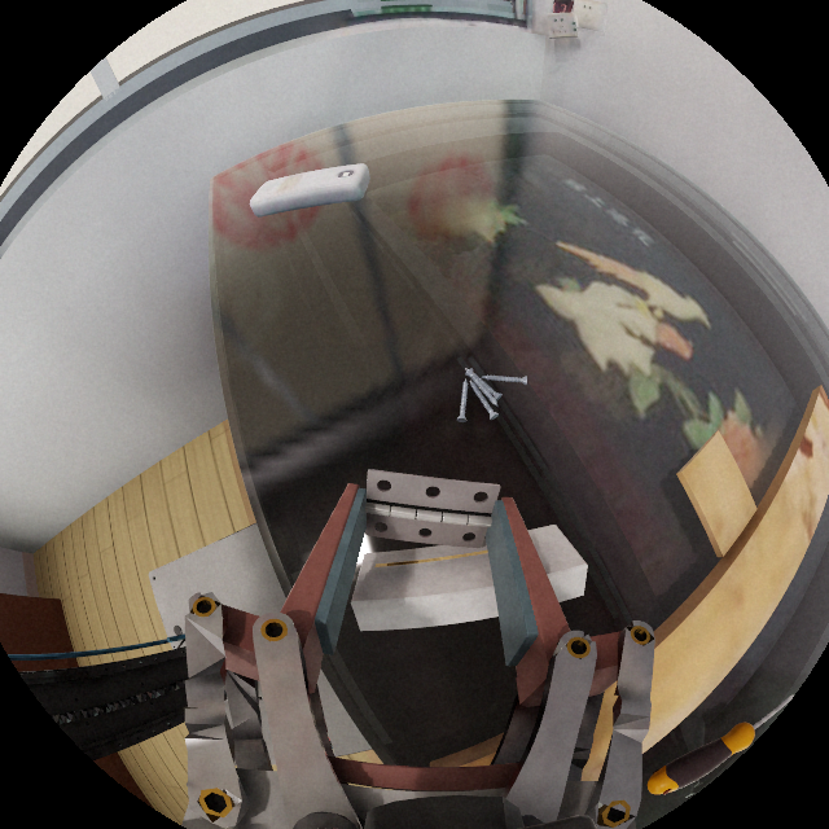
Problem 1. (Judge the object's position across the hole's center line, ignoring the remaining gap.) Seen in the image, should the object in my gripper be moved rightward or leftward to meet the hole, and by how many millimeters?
Rightward, 8 mm
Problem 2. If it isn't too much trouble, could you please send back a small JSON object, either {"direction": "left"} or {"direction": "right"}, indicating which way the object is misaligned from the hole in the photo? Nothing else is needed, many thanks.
{"direction": "left"}
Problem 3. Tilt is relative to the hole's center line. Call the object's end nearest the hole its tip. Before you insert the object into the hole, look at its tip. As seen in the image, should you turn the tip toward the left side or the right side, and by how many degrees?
The right side, 14 degrees
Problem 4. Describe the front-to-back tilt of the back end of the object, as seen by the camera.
Leaning toward the camera
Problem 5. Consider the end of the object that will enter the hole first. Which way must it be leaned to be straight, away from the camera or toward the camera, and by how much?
Toward the camera, 15°
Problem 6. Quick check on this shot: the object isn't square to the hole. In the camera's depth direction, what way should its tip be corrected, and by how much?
Toward the camera, 15°
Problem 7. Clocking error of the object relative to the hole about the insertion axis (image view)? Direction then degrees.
CW 3 deg
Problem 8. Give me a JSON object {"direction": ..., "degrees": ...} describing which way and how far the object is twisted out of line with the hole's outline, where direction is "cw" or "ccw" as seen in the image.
{"direction": "cw", "degrees": 3}
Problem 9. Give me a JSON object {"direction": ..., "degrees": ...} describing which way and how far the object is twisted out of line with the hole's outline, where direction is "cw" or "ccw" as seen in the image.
{"direction": "cw", "degrees": 3}
